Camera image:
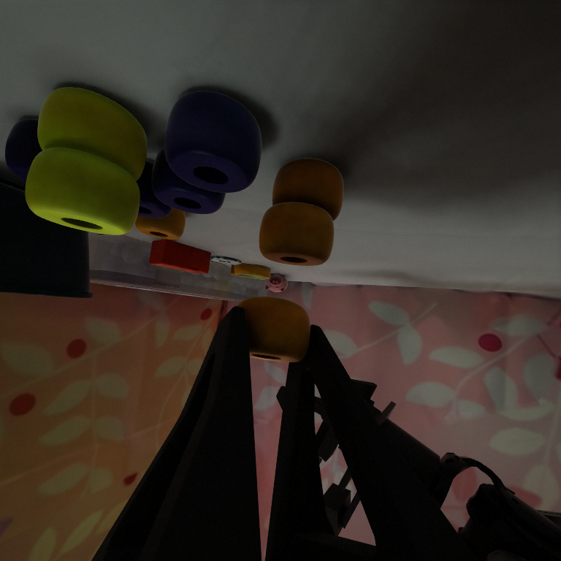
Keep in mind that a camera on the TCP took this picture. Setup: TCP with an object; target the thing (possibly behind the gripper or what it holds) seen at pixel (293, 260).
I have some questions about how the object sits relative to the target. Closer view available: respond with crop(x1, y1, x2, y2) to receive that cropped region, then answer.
crop(200, 210, 370, 380)
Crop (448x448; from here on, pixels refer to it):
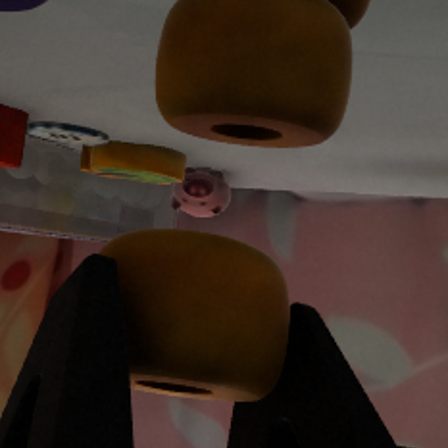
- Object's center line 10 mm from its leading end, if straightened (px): [185, 326]
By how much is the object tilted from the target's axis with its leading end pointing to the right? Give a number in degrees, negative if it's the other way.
1
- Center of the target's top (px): [246, 133]
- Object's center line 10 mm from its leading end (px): [183, 324]
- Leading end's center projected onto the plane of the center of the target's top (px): [208, 128]
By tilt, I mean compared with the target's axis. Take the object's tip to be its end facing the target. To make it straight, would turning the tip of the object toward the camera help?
Yes
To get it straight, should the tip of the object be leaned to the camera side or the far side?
Lean it 16° to the camera side.
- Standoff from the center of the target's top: 18.6 mm
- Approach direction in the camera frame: [0.11, -0.99, 0.11]
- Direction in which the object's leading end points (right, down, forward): [0.13, -0.92, 0.38]
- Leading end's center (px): [193, 255]
